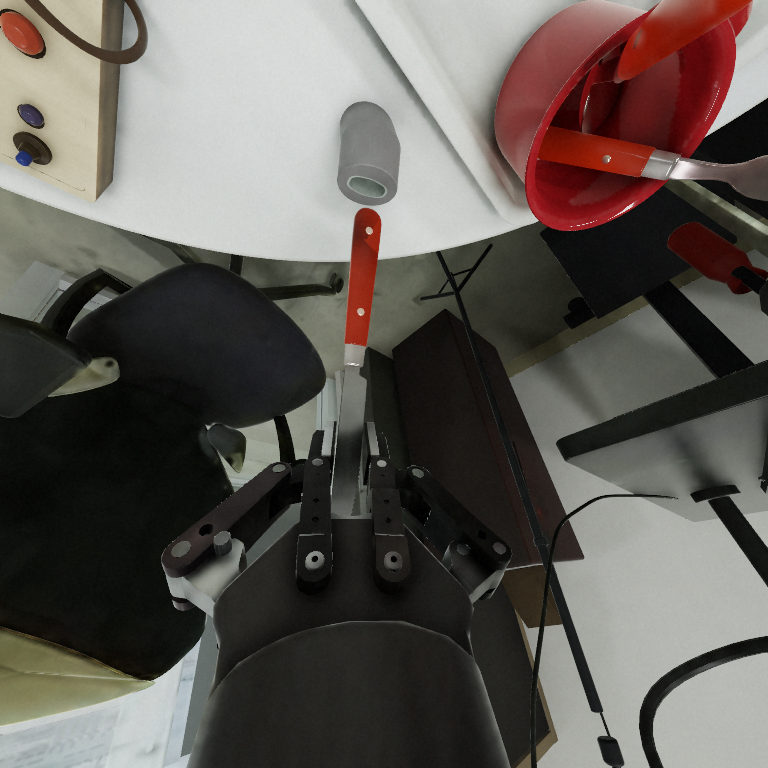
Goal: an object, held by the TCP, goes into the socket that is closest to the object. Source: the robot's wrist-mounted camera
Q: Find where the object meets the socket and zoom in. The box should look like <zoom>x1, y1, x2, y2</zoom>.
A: <zoom>290, 140, 500, 350</zoom>
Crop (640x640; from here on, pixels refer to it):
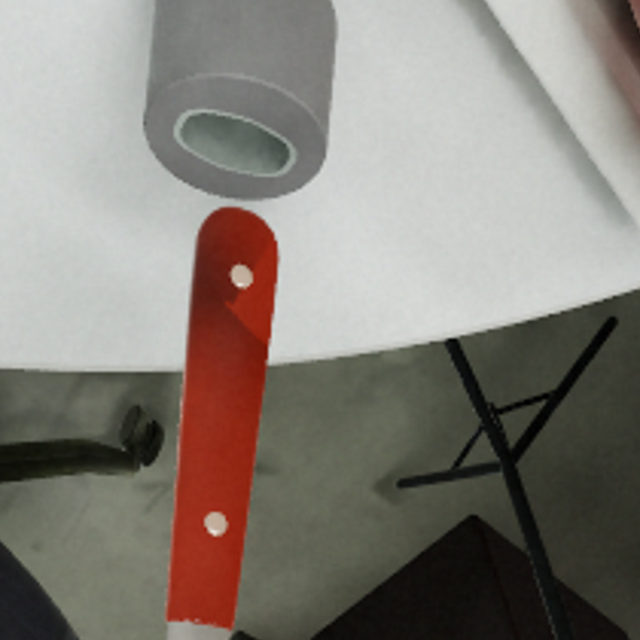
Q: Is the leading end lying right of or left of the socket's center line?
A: Right
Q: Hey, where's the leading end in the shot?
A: (241, 211)
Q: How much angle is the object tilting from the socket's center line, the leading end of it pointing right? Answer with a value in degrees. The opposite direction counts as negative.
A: 0.6
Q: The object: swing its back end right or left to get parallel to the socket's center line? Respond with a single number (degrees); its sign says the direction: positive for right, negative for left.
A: 0.6
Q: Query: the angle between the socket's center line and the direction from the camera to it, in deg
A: 55.9
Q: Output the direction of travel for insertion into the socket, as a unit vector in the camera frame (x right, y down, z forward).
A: [0.09, -1.00, 0.03]
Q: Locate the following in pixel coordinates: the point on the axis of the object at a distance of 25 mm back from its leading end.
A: (229, 329)
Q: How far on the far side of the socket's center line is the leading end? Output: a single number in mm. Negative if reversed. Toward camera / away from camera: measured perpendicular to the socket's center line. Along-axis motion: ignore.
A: -0.4
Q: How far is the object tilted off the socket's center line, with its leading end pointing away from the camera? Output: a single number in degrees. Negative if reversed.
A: 0.3
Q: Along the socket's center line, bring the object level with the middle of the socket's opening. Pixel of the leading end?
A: (247, 145)
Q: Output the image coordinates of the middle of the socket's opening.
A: (235, 144)
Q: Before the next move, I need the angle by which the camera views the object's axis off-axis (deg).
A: 58.6
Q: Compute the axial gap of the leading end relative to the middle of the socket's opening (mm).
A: 14.1
